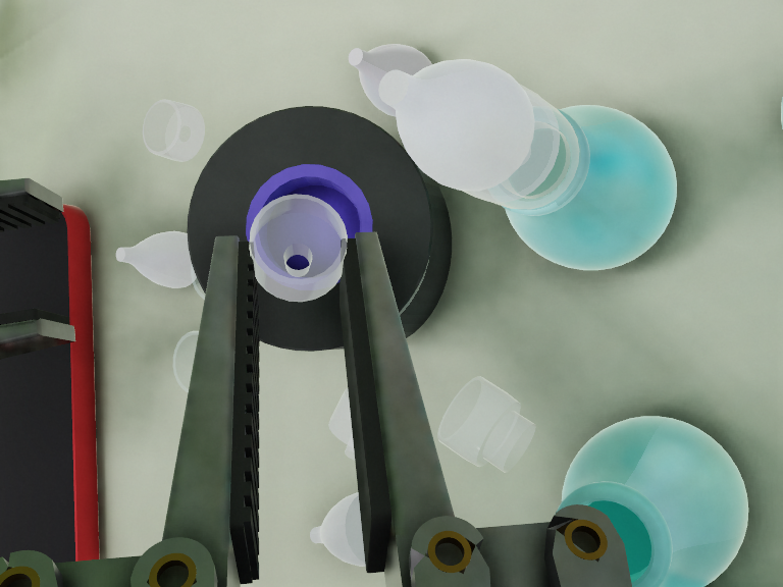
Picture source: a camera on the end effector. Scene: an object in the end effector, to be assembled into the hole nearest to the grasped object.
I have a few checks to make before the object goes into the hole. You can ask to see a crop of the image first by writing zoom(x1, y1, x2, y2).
zoom(140, 110, 460, 430)
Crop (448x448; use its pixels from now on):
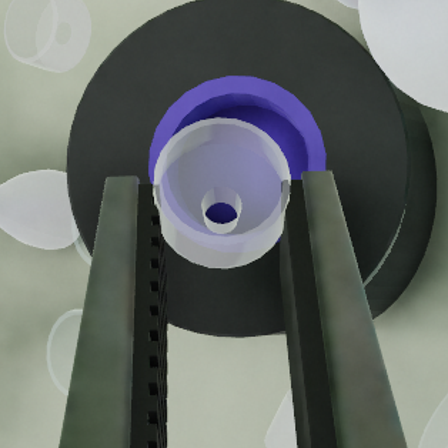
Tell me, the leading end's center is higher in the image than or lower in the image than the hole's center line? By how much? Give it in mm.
Lower, 10.8 mm
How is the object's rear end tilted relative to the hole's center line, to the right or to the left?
Right
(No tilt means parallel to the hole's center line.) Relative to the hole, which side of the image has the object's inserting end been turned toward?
Left
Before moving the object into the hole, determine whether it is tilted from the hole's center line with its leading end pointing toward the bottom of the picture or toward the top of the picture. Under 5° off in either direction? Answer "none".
Down
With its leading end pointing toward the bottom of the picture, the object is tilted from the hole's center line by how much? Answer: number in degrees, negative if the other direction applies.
13
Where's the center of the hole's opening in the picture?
(237, 163)
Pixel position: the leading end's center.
(221, 218)
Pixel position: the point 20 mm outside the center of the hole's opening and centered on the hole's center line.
(218, 144)
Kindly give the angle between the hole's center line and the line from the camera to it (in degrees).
12°
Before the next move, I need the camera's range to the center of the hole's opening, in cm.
18.0 cm
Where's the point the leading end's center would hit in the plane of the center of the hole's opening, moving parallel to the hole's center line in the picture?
(235, 226)
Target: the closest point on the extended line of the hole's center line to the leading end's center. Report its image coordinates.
(223, 149)
